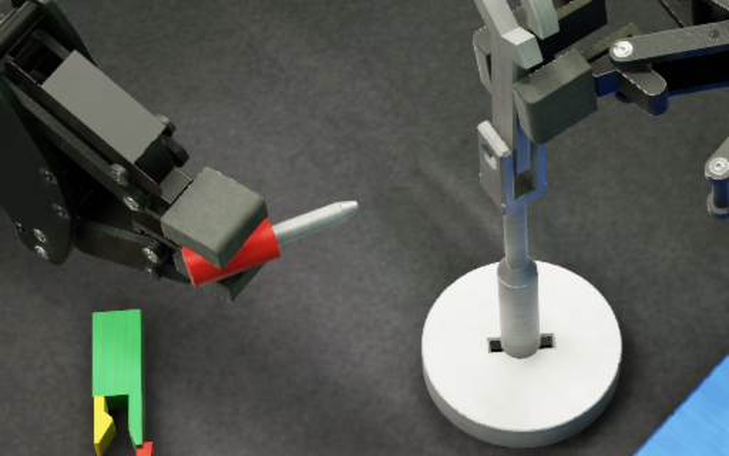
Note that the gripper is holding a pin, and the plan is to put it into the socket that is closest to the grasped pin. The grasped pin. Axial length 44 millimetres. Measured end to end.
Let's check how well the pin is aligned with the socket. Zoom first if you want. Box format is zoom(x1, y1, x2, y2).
zoom(160, 0, 560, 400)
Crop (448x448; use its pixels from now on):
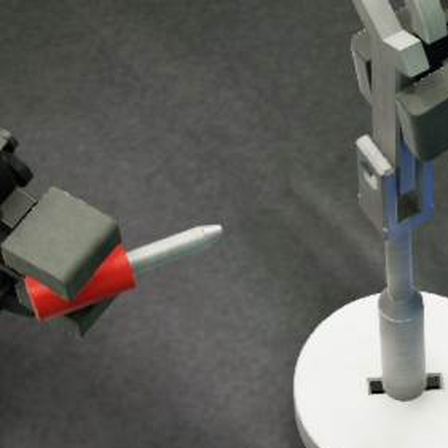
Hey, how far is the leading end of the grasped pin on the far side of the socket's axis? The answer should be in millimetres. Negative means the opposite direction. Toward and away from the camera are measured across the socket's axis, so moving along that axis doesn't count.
-6.5
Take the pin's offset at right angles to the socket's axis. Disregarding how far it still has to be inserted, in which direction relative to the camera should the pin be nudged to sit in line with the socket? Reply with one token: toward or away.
away
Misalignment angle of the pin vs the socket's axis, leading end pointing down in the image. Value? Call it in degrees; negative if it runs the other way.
7
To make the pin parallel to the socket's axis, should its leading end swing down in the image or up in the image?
up
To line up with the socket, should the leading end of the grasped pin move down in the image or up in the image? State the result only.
down
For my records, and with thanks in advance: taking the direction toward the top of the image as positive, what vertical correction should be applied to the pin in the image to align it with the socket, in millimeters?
-3.9 mm
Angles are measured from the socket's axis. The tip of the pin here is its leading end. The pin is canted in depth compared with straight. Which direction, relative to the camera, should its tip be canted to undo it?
Away from the camera
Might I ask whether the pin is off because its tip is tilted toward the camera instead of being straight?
Yes
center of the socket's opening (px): (369, 175)
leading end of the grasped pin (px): (222, 229)
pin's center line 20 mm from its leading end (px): (135, 261)
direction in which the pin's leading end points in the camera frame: [0.93, -0.34, 0.12]
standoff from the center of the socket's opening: 36.7 mm
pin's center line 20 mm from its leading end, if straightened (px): (140, 271)
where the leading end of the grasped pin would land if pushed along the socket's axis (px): (368, 155)
